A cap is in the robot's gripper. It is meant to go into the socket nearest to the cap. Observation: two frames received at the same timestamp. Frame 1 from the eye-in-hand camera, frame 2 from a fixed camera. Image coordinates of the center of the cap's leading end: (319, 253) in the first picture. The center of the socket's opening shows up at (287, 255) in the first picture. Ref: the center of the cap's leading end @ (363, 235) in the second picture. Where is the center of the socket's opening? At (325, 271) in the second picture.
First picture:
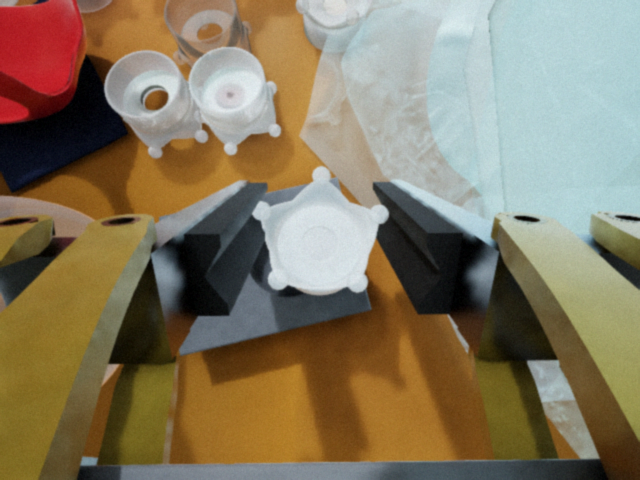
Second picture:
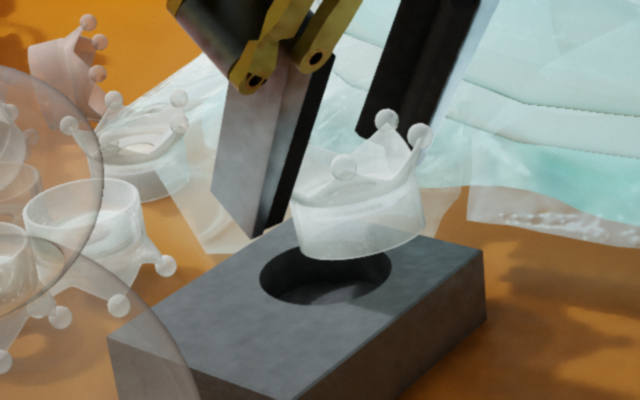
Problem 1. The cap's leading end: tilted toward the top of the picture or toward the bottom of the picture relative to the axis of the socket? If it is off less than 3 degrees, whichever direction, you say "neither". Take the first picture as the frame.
down

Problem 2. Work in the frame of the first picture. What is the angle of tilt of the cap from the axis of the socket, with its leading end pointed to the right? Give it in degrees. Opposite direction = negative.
-0.1

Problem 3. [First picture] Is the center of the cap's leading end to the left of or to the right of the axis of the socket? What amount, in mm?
right, 15.4 mm

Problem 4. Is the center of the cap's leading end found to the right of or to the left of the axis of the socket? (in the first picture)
right

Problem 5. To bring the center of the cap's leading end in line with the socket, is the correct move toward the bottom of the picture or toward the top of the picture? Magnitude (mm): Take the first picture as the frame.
0.0 mm

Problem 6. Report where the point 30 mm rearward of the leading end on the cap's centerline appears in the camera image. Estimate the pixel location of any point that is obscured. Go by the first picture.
(319, 228)

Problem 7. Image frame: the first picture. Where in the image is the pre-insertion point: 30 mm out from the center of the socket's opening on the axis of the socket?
(279, 245)

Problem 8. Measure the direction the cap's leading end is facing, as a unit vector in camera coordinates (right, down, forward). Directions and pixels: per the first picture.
[0.00, 0.35, 0.94]

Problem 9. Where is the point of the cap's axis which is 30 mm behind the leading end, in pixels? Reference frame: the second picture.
(341, 141)

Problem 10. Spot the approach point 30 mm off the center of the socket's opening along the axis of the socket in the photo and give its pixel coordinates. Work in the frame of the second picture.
(314, 179)

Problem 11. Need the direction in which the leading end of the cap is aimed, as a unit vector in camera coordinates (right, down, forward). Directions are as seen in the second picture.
[0.22, 0.93, 0.28]

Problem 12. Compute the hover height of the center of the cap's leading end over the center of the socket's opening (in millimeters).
5.7 mm

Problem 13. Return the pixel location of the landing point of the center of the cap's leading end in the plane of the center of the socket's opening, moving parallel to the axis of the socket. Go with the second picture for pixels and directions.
(364, 252)

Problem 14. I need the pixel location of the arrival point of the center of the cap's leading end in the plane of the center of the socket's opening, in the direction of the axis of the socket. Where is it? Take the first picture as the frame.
(319, 255)

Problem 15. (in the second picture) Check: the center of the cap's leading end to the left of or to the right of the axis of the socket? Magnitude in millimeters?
right, 12.4 mm
